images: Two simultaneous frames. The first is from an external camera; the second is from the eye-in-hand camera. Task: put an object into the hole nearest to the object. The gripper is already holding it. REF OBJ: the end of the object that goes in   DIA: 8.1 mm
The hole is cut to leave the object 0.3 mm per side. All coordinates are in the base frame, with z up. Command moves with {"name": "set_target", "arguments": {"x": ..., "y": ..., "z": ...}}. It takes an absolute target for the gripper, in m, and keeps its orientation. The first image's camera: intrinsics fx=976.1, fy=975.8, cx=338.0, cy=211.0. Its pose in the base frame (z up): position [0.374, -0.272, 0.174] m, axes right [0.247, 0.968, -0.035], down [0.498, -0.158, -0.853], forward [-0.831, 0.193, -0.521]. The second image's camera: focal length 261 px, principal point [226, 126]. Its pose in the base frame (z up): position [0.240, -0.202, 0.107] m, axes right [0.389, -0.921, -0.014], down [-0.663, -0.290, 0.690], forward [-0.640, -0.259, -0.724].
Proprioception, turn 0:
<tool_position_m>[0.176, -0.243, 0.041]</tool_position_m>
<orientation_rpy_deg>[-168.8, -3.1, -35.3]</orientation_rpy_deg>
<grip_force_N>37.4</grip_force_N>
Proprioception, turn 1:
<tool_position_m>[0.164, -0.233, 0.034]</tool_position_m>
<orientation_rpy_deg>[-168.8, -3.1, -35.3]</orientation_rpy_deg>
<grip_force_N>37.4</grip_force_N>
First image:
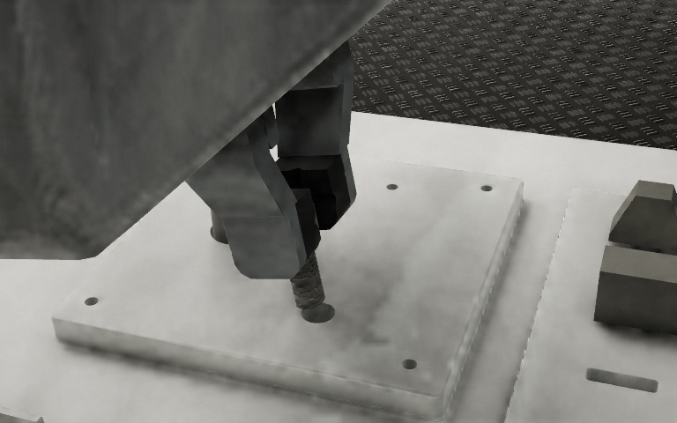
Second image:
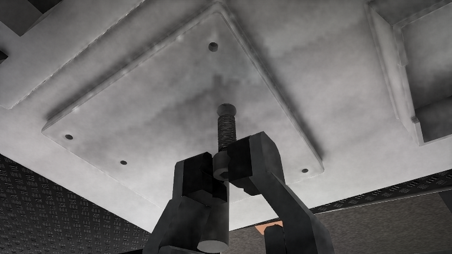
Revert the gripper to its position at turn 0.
{"name": "set_target", "arguments": {"x": 0.176, "y": -0.243, "z": 0.041}}
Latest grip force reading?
37.4 N
